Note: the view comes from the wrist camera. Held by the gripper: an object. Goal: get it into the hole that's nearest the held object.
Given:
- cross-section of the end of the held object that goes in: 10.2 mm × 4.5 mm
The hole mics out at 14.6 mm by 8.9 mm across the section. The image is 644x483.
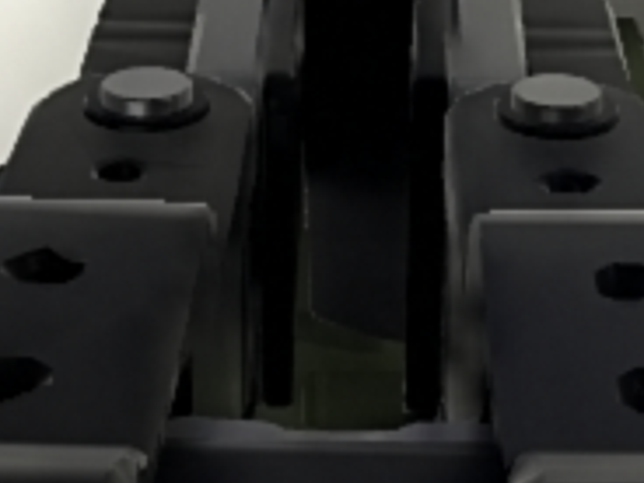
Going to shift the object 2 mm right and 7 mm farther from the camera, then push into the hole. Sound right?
No. That move goes the wrong way. Twist the object 26.8° counterclockwise, as seen from its rear end. Move the object 2 mm right and 7 mm closer to the camera. Then guide it straight in.

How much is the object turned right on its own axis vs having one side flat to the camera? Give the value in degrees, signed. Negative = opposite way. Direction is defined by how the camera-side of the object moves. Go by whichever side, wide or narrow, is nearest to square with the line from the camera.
-25.9

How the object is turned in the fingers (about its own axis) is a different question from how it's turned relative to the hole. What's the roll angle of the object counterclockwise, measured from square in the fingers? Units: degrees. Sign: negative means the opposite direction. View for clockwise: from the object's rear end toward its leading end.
-26.0
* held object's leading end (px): (371, 332)
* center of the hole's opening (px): (398, 401)
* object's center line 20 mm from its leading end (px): (375, 101)
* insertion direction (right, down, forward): [-0.03, 0.94, 0.35]
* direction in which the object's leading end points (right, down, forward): [-0.03, 0.93, 0.36]
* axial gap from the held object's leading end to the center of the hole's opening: 2 mm
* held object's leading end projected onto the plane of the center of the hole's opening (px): (370, 351)
